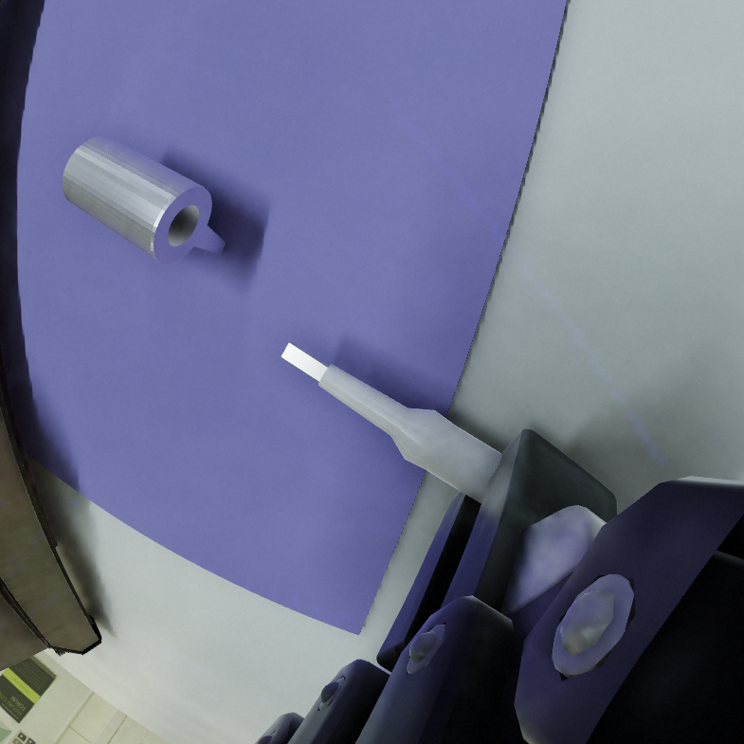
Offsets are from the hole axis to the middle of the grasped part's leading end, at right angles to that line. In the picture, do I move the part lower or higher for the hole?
Move it higher in the picture.

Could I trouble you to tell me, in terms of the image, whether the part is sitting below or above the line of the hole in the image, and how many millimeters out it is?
Below, 8.2 mm

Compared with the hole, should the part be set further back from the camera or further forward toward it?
Further forward

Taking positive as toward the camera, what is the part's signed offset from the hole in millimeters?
-5.8 mm

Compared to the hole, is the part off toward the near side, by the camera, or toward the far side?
Toward the far side, 5.8 mm.
